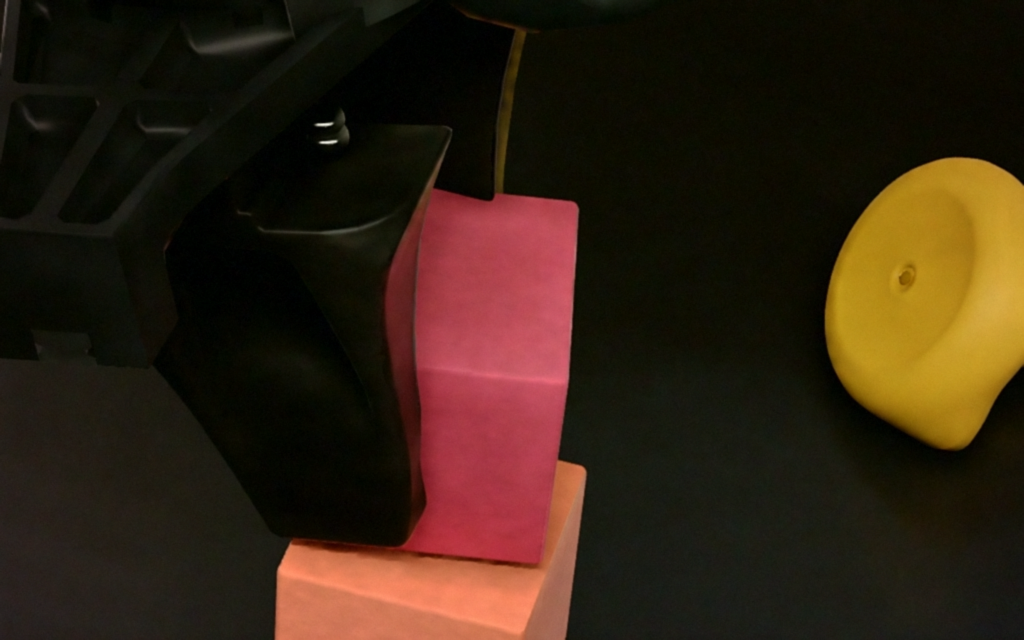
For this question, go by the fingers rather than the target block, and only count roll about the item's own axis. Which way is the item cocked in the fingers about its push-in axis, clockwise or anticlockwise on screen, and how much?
anticlockwise, 11°
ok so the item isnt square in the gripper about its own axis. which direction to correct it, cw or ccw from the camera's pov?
cw
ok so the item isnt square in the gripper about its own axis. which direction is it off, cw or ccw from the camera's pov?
ccw
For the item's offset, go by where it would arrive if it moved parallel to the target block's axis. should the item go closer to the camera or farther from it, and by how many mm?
closer to the camera, 8.2 mm
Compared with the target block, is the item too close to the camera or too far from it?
Too far
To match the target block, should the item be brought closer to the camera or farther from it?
Closer
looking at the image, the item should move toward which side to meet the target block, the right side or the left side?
the right side
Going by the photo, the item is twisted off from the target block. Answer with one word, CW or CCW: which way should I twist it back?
CW
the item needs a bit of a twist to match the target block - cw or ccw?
cw
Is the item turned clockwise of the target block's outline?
No.
